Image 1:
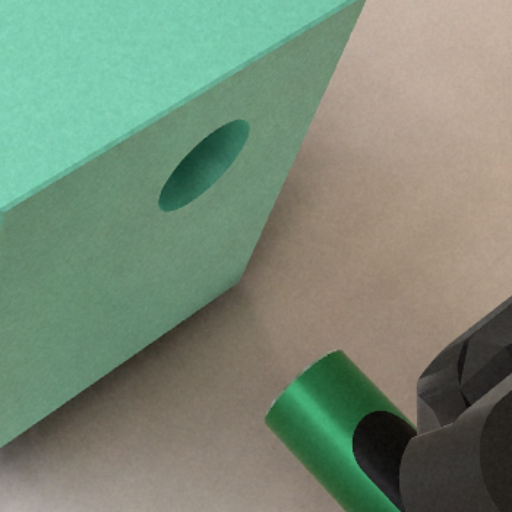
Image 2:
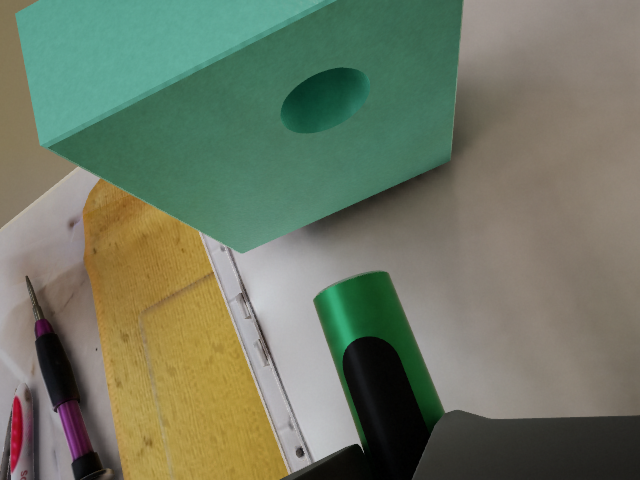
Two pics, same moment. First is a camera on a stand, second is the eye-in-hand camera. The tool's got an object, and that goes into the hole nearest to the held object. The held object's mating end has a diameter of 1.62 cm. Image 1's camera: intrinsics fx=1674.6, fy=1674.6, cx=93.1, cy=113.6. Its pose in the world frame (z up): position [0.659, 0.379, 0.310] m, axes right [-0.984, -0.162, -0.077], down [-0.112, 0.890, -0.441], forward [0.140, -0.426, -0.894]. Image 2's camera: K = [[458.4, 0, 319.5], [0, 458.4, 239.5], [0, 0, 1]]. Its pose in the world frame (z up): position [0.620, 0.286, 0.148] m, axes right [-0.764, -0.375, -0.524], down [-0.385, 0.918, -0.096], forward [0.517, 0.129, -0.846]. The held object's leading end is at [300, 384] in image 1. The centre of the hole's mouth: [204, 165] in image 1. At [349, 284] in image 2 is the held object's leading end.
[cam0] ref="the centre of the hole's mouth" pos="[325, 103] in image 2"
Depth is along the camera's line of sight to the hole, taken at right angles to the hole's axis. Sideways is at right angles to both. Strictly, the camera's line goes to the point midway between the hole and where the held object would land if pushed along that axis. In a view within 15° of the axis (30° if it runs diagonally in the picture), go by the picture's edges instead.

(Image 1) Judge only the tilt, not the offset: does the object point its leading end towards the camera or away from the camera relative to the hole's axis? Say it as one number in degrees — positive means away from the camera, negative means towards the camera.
+1.4
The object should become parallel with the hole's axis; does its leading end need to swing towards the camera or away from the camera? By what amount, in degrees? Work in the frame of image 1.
Towards, 1.4°
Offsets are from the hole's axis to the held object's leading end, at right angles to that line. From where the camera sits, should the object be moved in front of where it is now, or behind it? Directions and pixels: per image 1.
in front
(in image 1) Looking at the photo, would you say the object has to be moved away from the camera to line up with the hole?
No
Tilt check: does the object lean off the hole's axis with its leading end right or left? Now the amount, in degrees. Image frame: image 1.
Right, 0.8°
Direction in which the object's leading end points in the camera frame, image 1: [-0.63, -0.66, 0.40]
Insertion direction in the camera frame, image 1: [-0.65, -0.66, 0.38]
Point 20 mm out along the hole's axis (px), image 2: [363, 187]
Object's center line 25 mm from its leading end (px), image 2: [397, 412]
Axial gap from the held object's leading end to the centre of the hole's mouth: 3.4 cm
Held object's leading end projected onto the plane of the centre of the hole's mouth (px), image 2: [292, 142]
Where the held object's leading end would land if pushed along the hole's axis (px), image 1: [146, 226]
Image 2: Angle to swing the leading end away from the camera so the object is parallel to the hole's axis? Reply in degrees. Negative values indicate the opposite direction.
-0.6
